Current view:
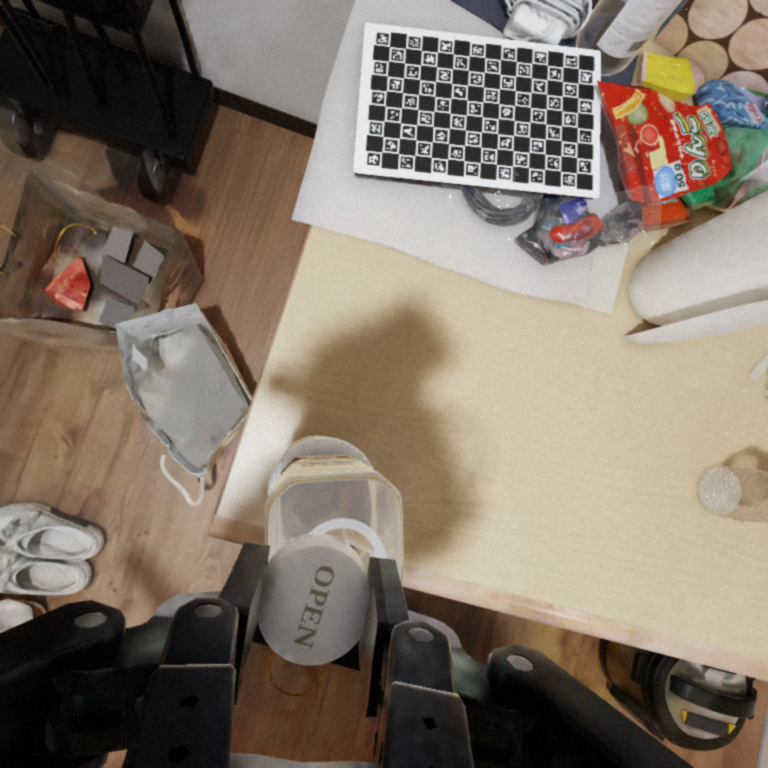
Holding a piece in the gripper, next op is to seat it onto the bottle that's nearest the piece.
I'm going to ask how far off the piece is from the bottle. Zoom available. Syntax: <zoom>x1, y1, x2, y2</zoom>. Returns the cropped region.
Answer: <zoom>210, 450, 430, 670</zoom>
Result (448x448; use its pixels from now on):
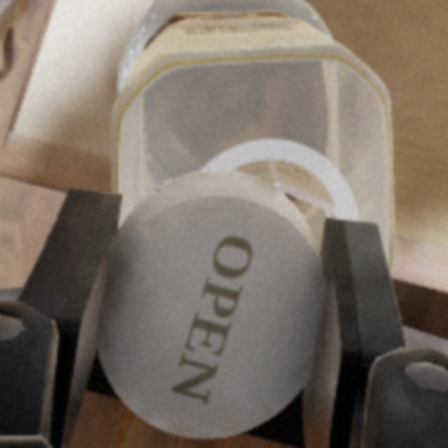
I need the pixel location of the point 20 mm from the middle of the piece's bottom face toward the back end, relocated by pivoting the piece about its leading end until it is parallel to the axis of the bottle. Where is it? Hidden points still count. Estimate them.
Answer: (215, 326)
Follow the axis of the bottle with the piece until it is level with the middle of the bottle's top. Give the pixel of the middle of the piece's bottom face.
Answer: (211, 256)
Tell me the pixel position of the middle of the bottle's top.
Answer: (275, 265)
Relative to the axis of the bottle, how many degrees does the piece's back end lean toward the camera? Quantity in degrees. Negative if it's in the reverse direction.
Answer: 4
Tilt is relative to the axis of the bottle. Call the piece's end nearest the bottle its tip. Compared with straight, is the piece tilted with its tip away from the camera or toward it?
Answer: It's tilted with its tip away from the camera.
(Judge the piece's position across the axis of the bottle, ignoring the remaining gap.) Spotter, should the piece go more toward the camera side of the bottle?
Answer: No
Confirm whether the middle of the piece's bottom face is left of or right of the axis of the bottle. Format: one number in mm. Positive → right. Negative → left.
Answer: -9.6
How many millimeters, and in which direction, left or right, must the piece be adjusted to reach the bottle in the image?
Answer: 9.6 mm, right
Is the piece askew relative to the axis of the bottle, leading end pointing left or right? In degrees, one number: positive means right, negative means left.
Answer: 1
